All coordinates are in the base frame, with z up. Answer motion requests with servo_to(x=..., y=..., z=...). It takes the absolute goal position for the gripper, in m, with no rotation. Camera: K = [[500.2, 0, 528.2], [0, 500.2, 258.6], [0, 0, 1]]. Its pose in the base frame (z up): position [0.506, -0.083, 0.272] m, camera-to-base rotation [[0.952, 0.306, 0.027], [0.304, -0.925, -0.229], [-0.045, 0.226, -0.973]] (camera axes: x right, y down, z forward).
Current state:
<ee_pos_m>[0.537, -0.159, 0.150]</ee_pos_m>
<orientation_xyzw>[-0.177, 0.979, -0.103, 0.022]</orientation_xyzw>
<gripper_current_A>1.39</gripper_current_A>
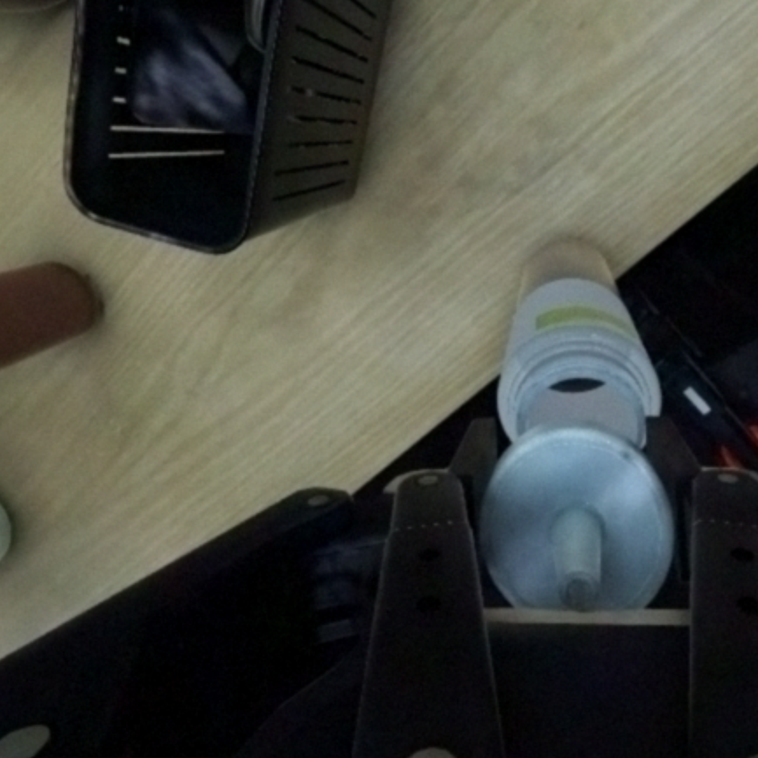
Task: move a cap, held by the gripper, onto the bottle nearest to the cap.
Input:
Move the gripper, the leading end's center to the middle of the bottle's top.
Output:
servo_to(x=0.538, y=-0.154, z=0.125)
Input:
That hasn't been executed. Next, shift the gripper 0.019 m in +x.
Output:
servo_to(x=0.556, y=-0.159, z=0.150)
